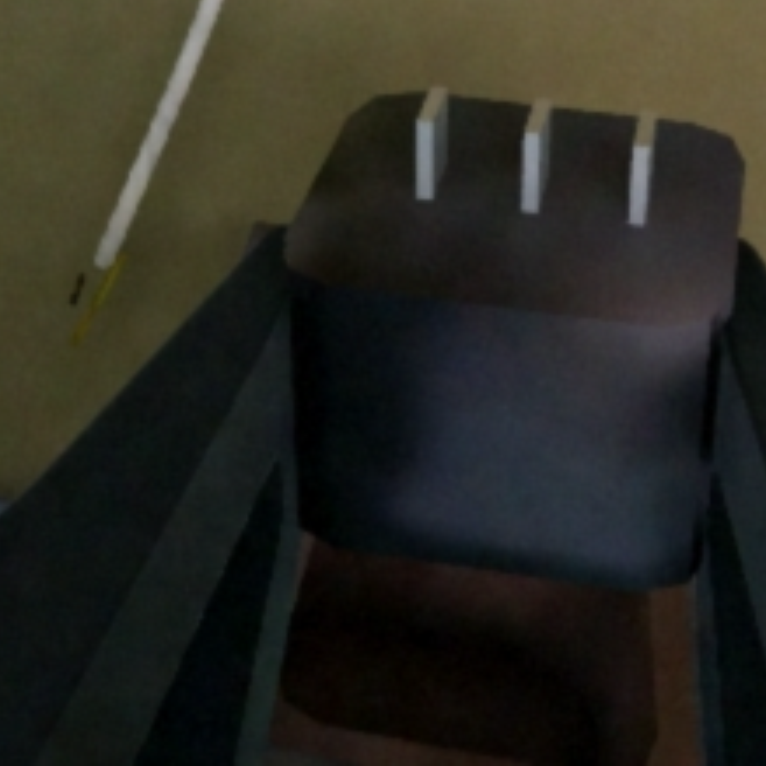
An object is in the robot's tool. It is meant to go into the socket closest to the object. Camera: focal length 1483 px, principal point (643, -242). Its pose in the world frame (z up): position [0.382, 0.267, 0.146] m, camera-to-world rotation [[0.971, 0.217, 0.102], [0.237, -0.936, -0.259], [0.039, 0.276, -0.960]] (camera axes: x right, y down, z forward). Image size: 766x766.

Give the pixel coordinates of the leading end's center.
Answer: (519, 443)

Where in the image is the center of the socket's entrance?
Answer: (475, 621)

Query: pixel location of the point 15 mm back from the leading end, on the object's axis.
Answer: (524, 272)

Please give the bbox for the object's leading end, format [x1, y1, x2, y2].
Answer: [274, 316, 727, 601]

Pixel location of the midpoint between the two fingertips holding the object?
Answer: (511, 296)

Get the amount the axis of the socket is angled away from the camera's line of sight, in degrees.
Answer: 45

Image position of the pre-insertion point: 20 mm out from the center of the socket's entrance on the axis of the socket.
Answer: (540, 426)

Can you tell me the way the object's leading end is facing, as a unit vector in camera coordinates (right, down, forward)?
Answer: [-0.05, 0.93, 0.35]

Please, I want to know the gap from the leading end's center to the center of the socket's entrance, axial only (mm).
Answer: 27

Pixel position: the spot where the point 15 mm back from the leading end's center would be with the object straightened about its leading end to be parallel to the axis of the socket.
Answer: (578, 267)

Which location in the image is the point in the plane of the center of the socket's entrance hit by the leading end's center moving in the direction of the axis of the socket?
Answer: (422, 734)

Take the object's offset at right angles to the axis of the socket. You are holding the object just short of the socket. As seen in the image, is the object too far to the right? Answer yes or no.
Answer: No

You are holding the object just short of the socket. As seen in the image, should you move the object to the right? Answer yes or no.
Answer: Yes

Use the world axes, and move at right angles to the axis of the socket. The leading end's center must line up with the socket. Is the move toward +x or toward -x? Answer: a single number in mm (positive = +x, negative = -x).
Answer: 3

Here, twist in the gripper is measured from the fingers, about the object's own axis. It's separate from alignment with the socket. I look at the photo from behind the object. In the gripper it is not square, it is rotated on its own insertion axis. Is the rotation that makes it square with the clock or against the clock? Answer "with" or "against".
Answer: against

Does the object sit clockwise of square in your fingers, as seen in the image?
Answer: Yes

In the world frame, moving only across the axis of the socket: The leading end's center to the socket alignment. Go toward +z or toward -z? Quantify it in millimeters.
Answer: 11 mm -z

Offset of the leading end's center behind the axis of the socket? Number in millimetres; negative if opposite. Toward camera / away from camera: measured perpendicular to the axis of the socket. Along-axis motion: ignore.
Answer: -12

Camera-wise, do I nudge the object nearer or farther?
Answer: farther

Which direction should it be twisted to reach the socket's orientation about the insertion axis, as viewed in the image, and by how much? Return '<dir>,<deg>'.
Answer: counterclockwise,9

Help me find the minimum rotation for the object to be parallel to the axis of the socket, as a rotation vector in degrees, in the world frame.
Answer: [-5, 0, -14]

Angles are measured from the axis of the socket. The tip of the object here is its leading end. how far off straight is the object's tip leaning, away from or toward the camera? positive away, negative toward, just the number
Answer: +8°

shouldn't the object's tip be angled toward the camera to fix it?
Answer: yes

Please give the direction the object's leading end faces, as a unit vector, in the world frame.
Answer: [0.19, -0.98, -0.08]

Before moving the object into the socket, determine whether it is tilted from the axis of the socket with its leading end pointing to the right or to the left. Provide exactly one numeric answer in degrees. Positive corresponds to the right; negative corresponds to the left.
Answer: 13

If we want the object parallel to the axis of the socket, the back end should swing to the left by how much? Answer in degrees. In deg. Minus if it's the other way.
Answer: -13
